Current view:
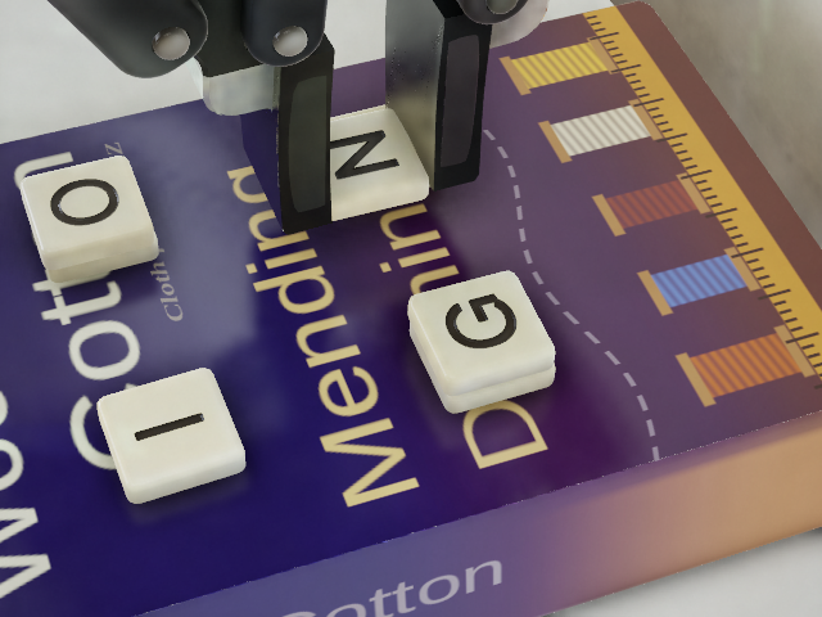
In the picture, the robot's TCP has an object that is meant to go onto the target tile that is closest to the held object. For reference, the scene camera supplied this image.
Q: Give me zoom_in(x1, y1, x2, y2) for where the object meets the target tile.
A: zoom_in(130, 10, 530, 410)
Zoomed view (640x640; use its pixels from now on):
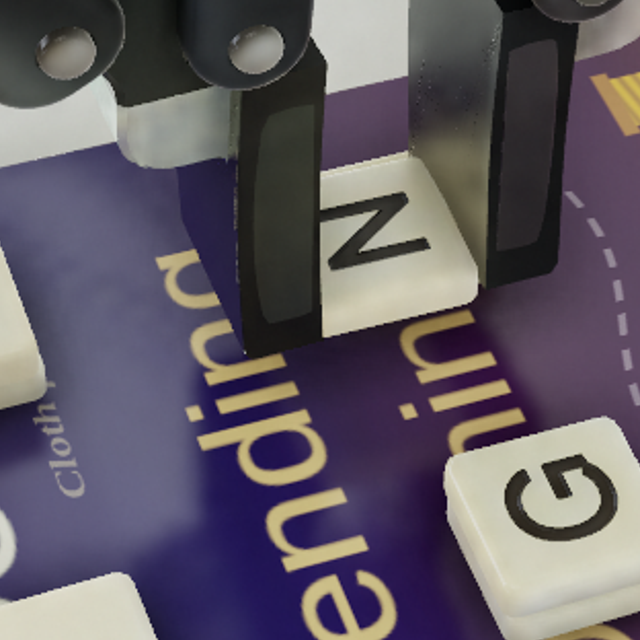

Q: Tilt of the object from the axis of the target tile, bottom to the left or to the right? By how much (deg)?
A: 0°

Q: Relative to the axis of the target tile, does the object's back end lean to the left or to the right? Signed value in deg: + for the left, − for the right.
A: 0

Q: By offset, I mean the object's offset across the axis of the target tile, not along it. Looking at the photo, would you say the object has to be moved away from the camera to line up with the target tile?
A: Yes

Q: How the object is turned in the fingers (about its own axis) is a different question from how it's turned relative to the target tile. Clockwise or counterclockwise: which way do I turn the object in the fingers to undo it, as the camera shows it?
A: counterclockwise

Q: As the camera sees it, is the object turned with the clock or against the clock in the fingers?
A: with

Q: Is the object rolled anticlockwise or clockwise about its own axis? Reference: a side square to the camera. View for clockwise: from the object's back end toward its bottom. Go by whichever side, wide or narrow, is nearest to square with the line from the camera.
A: Anticlockwise

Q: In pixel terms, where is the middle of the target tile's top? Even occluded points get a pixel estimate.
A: (394, 213)

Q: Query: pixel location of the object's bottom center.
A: (367, 258)

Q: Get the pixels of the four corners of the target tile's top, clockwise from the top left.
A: (285, 176), (443, 137), (505, 251), (342, 293)

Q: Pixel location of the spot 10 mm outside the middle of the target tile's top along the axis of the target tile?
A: (396, 148)

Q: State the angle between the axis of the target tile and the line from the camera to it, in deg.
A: 45°

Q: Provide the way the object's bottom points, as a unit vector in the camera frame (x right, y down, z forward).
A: [-0.04, 0.62, 0.78]

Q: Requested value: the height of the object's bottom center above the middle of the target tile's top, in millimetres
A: 6.7 mm

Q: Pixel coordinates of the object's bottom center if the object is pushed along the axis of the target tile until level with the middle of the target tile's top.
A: (366, 300)
